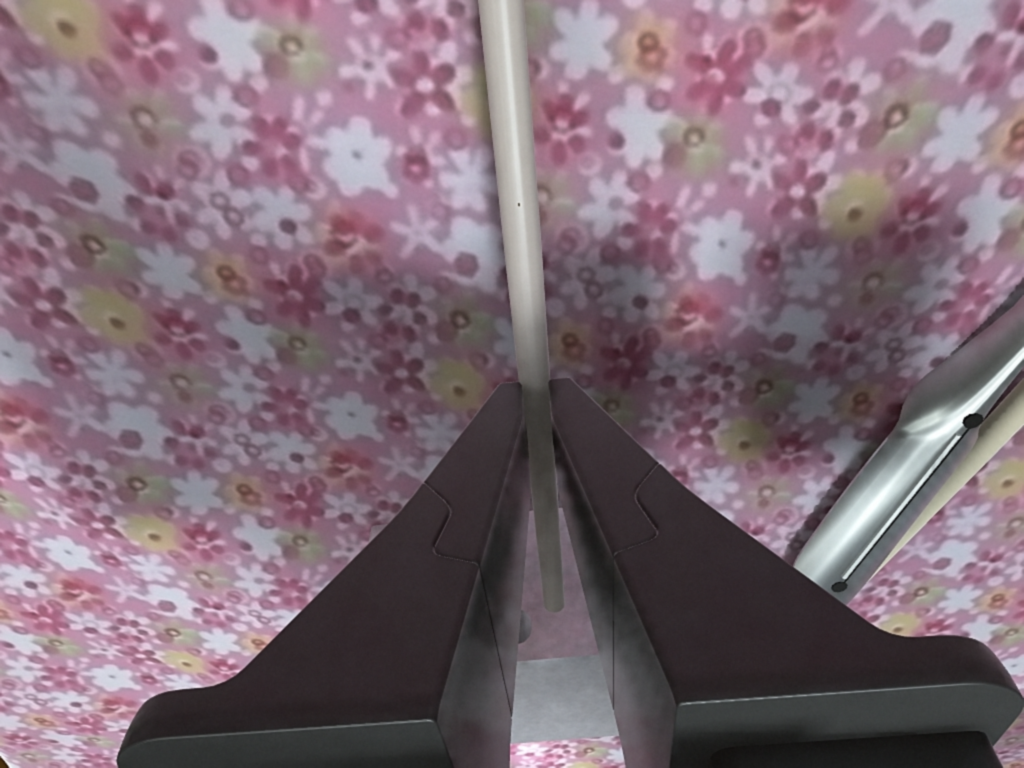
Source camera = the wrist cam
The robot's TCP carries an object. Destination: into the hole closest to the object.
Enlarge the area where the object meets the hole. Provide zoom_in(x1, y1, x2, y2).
zoom_in(450, 490, 650, 690)
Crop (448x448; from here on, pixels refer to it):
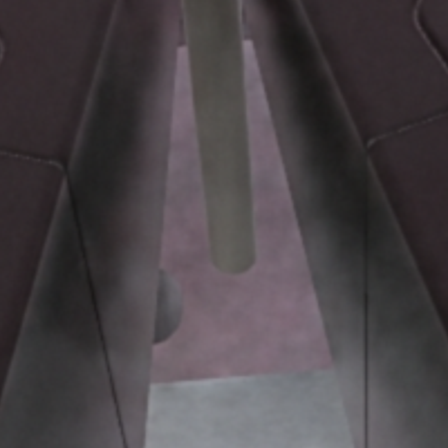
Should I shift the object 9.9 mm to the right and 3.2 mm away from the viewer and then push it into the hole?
No. That move goes the wrong way. Tilt the object's tail end 9 deg toward the viewer, pivoting on its leading end. Shift the object 9.9 mm to the left and 3.2 mm away from the viewer. Then push it straight in.
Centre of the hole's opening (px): (136, 306)
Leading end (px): (234, 260)
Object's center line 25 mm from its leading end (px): (215, 47)
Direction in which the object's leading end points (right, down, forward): [0.09, 0.88, 0.47]
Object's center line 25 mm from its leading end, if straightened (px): (212, 80)
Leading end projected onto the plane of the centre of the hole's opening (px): (241, 319)
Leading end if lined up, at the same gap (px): (125, 247)
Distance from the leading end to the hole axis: 10.4 mm
